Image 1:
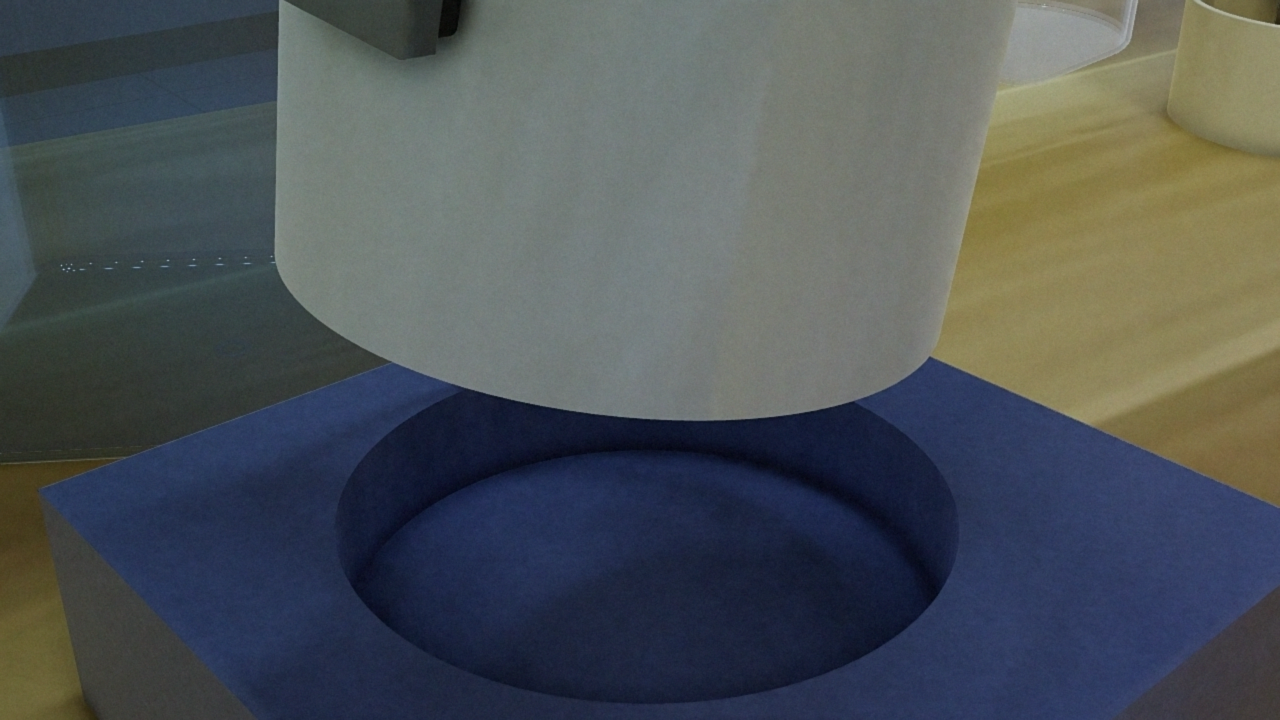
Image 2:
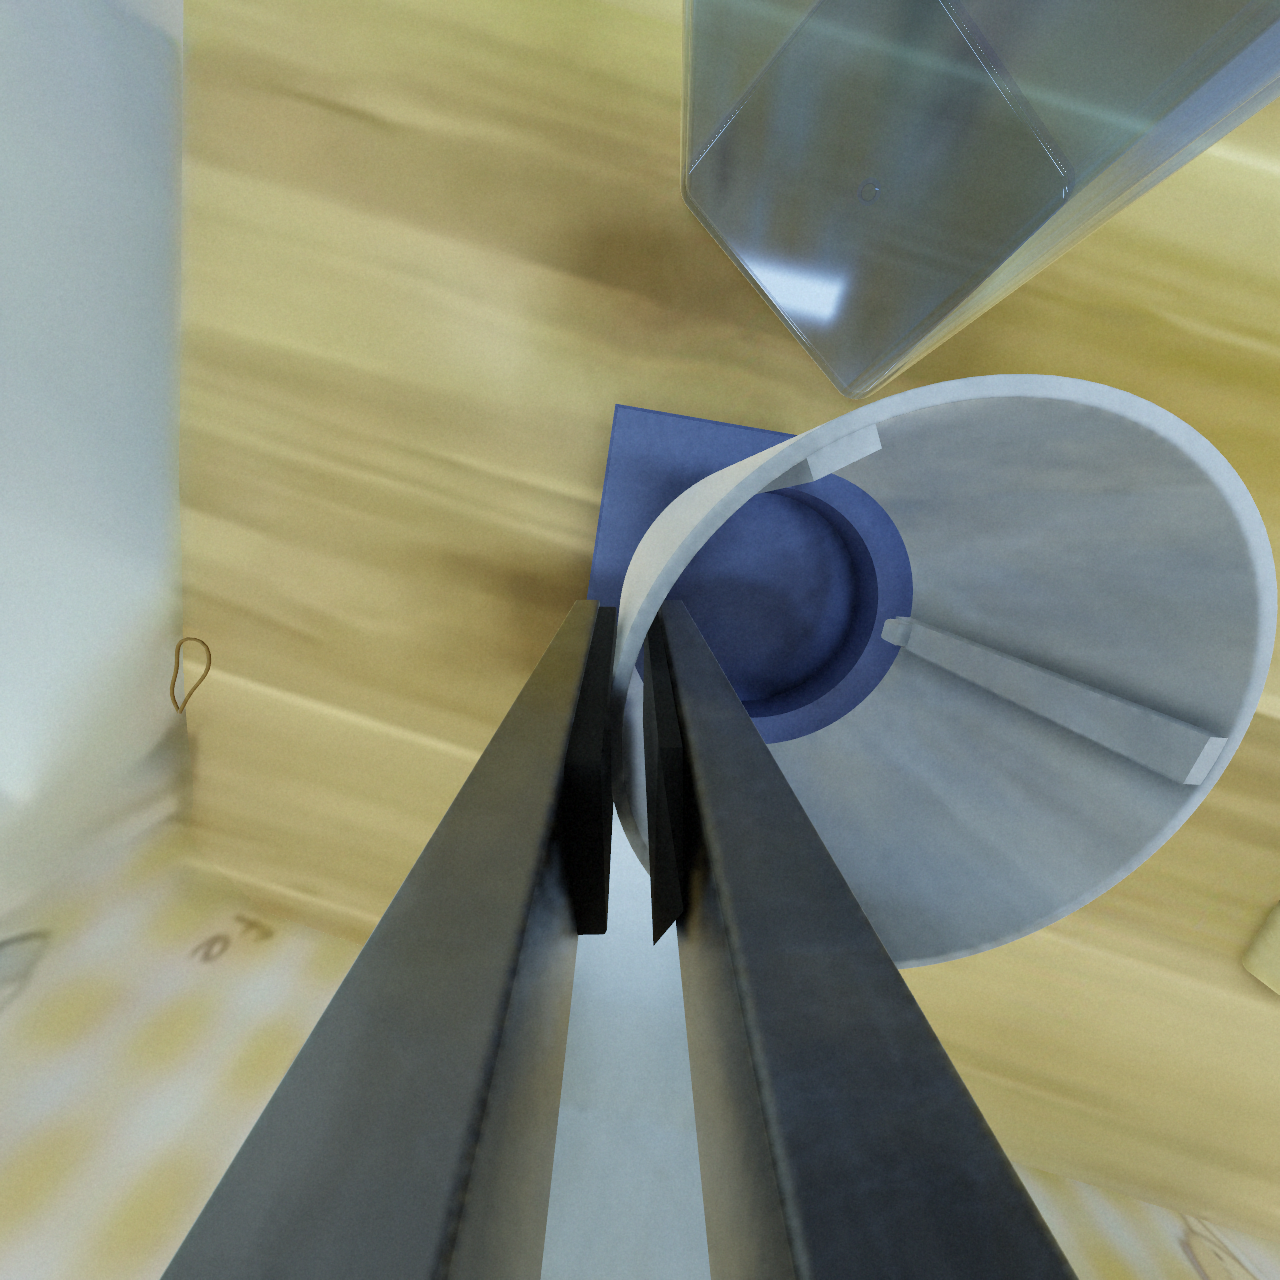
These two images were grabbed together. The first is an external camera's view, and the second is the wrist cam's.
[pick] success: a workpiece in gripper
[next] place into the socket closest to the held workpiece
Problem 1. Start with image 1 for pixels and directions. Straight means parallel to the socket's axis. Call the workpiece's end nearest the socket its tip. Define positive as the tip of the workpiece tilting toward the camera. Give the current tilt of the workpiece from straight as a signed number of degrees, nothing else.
2
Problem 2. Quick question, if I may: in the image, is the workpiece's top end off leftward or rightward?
It is off 7° rightward.
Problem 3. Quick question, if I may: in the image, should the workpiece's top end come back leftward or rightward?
It should come back 7° leftward.
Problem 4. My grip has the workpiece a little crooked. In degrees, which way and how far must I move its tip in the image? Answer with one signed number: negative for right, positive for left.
-7°
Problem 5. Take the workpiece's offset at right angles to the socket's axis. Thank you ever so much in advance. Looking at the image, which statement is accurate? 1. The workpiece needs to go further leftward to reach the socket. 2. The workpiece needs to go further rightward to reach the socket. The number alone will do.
2
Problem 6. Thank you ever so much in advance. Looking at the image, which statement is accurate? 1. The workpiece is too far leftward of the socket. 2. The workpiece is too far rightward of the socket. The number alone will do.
1
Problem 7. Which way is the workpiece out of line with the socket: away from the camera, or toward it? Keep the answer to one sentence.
It is out of line toward the camera.
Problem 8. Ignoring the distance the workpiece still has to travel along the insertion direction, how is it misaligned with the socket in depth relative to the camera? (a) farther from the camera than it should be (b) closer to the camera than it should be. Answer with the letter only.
b
